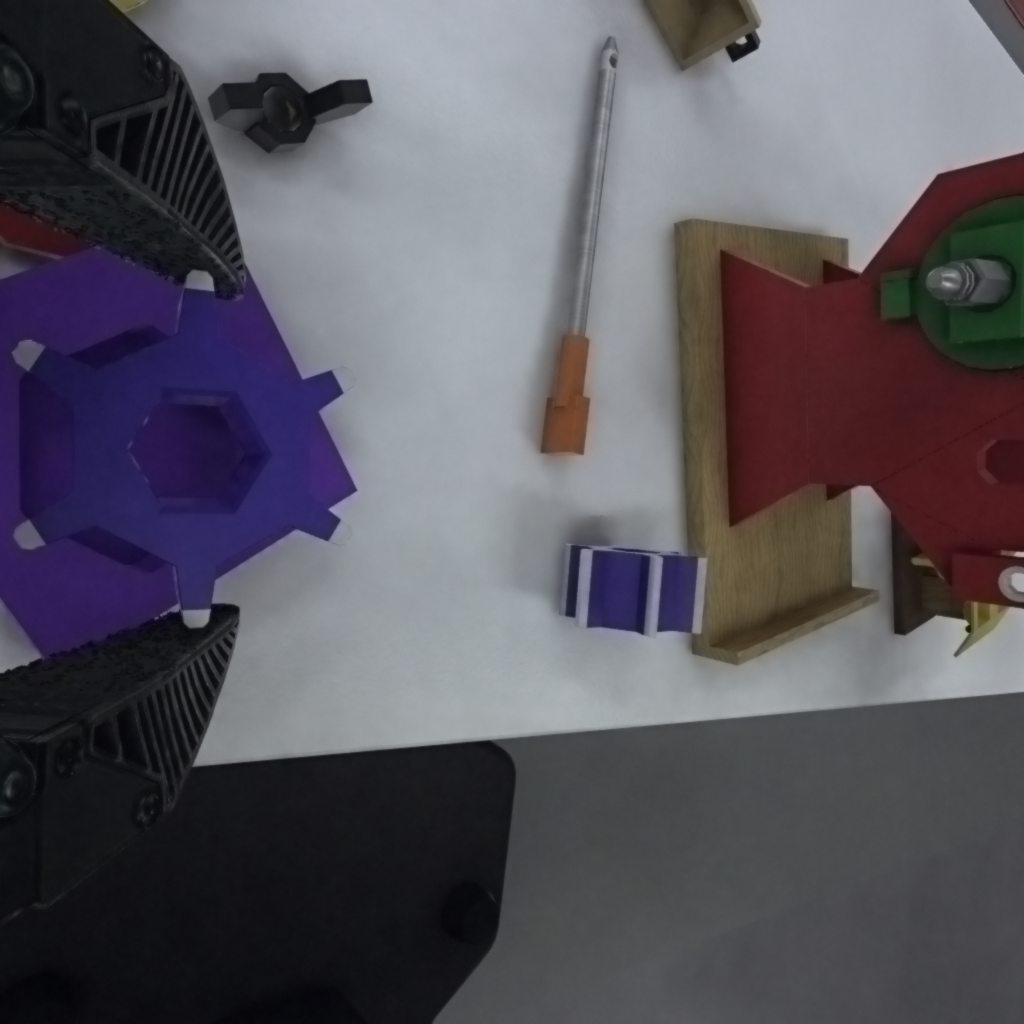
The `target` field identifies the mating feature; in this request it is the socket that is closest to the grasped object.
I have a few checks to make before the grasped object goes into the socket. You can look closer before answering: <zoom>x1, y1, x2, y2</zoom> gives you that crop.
<zoom>0, 210, 480, 690</zoom>
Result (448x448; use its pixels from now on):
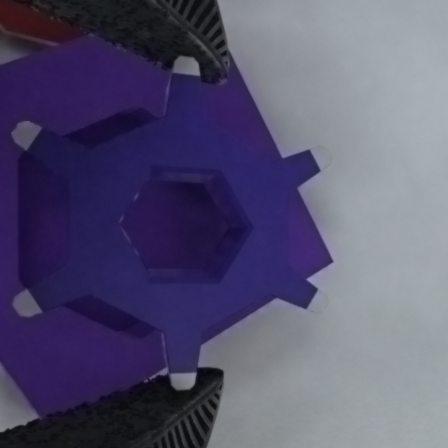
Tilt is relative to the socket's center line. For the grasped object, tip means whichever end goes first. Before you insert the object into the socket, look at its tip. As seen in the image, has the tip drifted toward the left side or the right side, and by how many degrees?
The right side, 14 degrees
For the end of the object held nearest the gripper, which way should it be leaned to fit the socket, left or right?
right
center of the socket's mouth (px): (137, 224)
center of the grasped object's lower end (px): (175, 225)
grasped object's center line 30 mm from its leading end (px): (182, 225)
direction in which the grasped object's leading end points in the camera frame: [-0.42, -0.07, 0.90]
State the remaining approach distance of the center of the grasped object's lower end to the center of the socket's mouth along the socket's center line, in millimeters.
Hard to tell from nearly end-on: about 48 to 75 mm. A side view would help.
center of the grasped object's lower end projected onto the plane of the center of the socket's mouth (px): (118, 224)
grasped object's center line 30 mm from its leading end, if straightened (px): (217, 226)
